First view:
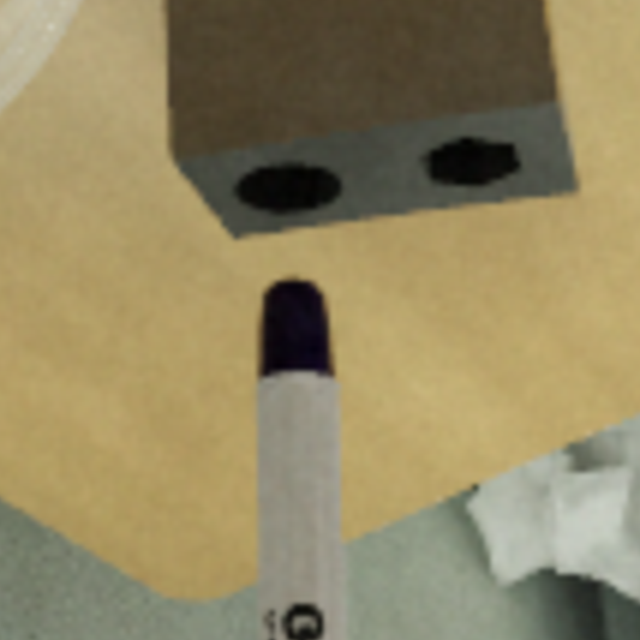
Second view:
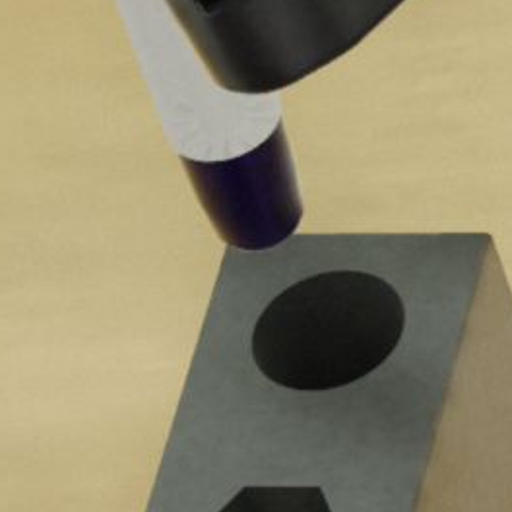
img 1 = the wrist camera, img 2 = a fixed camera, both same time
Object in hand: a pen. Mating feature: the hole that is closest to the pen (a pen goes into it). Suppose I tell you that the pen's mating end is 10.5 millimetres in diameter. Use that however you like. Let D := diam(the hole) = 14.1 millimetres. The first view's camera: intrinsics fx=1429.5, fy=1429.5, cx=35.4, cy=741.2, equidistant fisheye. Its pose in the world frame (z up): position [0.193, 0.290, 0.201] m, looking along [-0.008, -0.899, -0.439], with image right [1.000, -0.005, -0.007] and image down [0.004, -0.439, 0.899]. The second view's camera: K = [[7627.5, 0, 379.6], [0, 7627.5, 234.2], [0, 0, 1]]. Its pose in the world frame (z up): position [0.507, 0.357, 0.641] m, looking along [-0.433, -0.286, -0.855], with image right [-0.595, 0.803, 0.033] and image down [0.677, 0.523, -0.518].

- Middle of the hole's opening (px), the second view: (328, 330)
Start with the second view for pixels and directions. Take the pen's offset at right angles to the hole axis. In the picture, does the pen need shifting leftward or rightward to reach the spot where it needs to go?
It needs shifting rightward.
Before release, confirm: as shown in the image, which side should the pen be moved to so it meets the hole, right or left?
Right
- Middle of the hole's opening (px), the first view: (288, 189)
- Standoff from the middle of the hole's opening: 12.2 mm
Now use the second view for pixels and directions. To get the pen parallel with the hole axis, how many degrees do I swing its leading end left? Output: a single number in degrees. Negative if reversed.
-1
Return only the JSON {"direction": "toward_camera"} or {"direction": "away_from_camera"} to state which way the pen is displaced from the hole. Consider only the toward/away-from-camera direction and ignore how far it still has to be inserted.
{"direction": "away_from_camera"}
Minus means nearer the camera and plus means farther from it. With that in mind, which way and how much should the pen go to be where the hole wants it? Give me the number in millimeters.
-2.2 mm
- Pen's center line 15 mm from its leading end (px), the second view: (221, 112)
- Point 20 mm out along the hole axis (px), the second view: (269, 178)
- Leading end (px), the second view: (264, 230)
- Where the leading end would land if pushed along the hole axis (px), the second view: (299, 322)
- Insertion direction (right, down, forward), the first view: [0.01, -0.99, 0.10]
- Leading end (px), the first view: (292, 282)
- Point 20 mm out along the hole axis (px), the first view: (296, 329)
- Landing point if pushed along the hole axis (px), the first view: (287, 199)
